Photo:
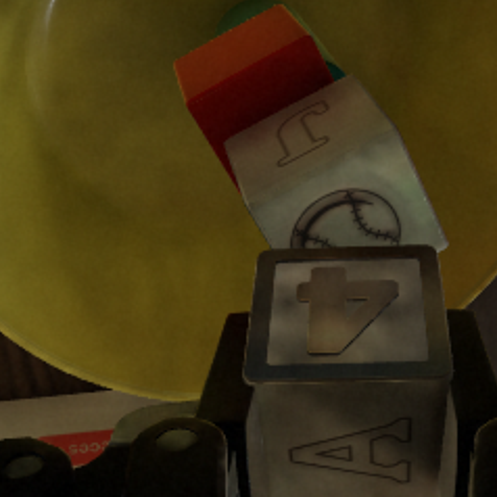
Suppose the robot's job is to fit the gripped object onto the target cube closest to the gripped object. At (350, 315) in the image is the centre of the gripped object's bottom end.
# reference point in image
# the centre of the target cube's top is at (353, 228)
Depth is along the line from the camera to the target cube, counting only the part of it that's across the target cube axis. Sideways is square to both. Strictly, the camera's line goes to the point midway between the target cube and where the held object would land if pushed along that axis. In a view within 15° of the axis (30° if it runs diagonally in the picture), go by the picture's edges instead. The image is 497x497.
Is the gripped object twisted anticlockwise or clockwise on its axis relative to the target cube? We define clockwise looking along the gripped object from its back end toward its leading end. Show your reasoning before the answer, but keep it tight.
Across its leading end, its midline runs from (267, 318) to (434, 312)
Matched to the target cube, that would run from (275, 339) to (429, 289)
So it's rolled about 21° clockwise
Answer: clockwise
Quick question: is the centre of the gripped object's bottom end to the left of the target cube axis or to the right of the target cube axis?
left
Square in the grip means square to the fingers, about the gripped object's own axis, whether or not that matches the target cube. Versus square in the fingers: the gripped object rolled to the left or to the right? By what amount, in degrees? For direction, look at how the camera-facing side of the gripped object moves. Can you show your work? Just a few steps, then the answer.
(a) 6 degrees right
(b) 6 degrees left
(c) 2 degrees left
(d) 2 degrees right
Across its leading end, its midline runs from (267, 318) to (434, 312)
Square in the fingers, that would run from (267, 316) to (434, 314)
So it's rolled about 2° to the left
Answer: c
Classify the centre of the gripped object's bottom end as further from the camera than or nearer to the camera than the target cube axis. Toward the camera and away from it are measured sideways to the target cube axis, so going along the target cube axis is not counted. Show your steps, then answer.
Leading end at (350, 315), target cube at (353, 228)
Gap along the axis ≈ 15.5 mm
Pushed straight on, it lands at (330, 268)
Its miss has a component of 26.3 px further from the camera
Scale that way ≈ 4.45 px/mm
Offset = 26.3 / 4.45 = 5.9 mm
Answer: further
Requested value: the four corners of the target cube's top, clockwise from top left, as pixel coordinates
(243, 206), (397, 125), (452, 249), (313, 320)
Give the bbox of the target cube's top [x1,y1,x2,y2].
[243, 125, 452, 320]
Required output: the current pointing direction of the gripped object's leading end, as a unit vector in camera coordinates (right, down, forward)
[0.06, -0.69, 0.72]
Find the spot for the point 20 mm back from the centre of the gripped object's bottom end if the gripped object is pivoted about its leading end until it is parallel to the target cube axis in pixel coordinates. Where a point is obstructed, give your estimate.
(382, 387)
